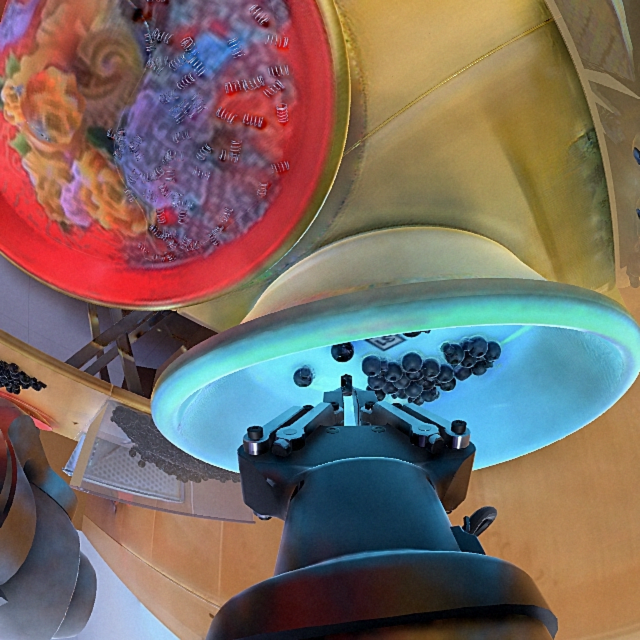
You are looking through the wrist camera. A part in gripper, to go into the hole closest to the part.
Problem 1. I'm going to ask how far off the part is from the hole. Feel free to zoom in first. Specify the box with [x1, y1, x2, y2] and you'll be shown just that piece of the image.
[290, 320, 390, 420]
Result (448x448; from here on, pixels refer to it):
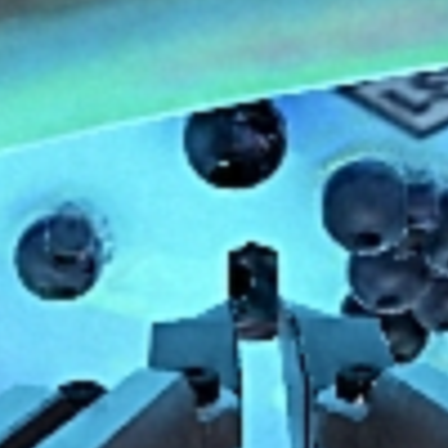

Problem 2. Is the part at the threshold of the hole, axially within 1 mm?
no

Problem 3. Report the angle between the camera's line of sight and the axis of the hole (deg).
60°

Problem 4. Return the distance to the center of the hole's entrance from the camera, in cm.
24.5 cm

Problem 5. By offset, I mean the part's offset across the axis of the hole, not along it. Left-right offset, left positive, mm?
-2.0 mm

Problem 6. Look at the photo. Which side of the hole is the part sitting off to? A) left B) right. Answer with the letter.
B

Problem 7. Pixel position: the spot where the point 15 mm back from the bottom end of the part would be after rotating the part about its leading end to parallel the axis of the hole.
[255, 329]

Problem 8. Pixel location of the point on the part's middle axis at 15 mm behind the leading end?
[255, 329]

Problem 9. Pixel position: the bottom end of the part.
[252, 244]

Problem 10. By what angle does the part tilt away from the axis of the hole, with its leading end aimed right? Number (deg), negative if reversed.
0

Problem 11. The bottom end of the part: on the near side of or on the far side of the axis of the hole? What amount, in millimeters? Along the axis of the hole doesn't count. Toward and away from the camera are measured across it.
near side, 2.4 mm

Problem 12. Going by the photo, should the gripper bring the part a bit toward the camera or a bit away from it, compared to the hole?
A bit away from the camera, 2.4 mm.

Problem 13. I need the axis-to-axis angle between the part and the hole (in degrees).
0°

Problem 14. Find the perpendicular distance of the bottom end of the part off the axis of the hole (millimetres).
3.2 mm
